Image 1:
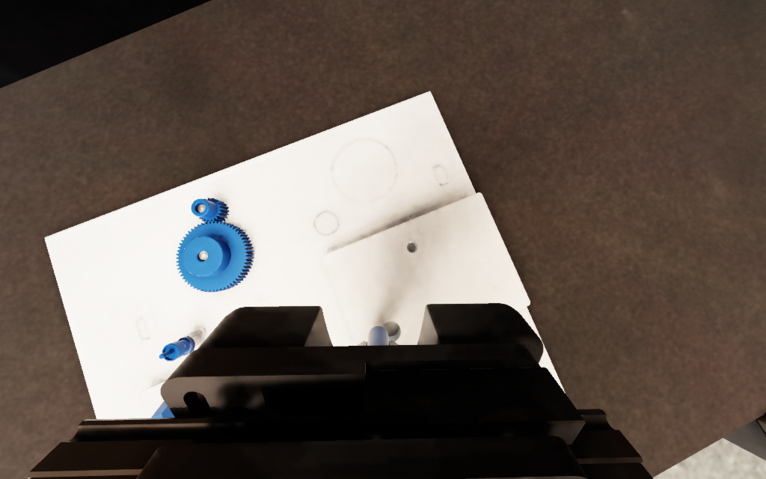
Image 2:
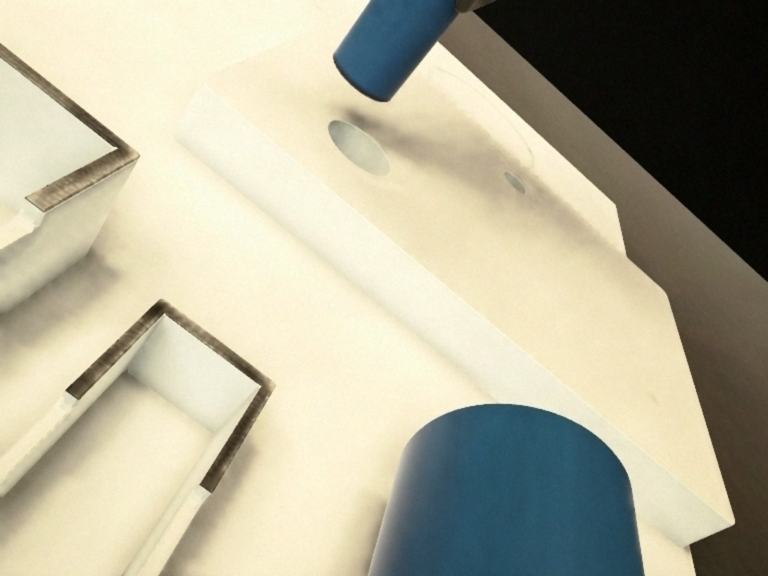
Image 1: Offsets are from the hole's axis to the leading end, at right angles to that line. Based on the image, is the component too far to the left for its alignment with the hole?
Yes

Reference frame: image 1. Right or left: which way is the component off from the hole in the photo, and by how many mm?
Left, 10.0 mm

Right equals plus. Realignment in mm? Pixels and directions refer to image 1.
10.0 mm
